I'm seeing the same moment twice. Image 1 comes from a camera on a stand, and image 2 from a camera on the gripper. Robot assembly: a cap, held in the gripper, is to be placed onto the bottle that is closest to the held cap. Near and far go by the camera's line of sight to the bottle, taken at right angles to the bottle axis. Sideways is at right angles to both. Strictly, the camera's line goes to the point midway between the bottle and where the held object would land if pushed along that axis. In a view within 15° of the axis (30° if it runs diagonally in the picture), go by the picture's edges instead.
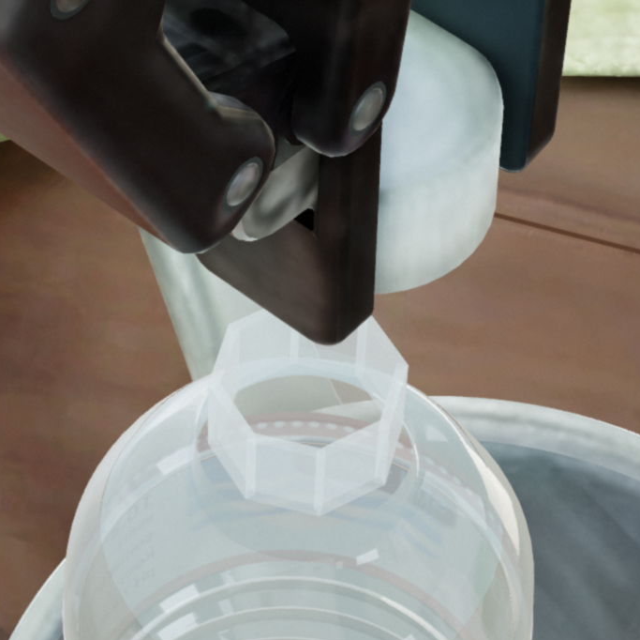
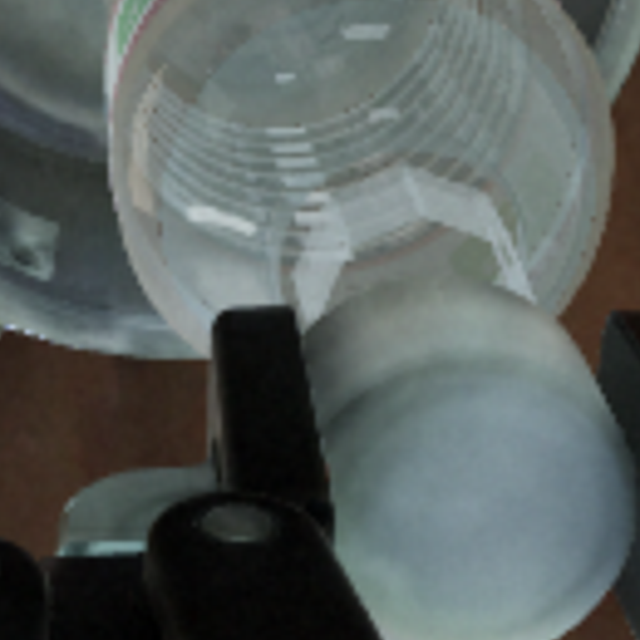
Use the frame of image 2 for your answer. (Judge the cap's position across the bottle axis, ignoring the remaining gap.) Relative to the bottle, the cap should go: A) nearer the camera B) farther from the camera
B
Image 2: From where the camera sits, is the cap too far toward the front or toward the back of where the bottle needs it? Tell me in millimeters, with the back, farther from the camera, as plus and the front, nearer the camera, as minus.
-5 mm
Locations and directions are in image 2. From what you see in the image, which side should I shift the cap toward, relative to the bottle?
The right
